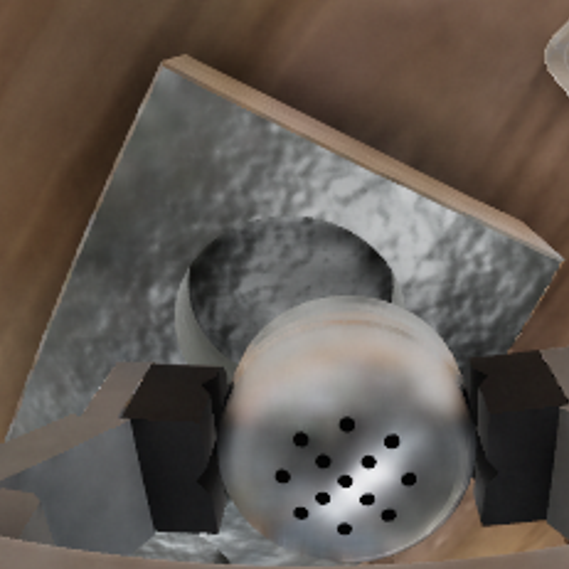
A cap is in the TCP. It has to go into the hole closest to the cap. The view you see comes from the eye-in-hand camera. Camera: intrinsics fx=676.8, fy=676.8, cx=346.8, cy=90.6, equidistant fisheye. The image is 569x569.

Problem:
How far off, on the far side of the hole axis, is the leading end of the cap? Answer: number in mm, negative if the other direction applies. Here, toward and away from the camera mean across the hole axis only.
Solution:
10
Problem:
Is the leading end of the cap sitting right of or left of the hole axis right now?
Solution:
right
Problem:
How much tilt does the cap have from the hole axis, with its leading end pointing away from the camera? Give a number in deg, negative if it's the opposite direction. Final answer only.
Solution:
9.2
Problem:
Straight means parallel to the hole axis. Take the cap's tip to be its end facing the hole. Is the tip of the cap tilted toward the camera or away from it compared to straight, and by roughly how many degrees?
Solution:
Away from the camera, 9.2°
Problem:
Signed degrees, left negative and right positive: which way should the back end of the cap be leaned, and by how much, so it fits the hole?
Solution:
+4.4°
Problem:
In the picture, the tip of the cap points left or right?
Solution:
right
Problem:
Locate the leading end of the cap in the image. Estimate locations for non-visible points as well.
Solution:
(347, 404)
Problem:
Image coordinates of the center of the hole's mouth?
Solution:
(290, 325)
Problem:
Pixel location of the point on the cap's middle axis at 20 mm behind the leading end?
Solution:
(345, 471)
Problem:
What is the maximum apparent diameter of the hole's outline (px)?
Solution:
231 px
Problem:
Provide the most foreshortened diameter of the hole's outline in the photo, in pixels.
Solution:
204 px
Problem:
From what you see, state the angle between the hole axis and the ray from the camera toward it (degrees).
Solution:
25.7 deg
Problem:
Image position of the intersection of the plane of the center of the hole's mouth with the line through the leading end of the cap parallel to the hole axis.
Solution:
(344, 383)
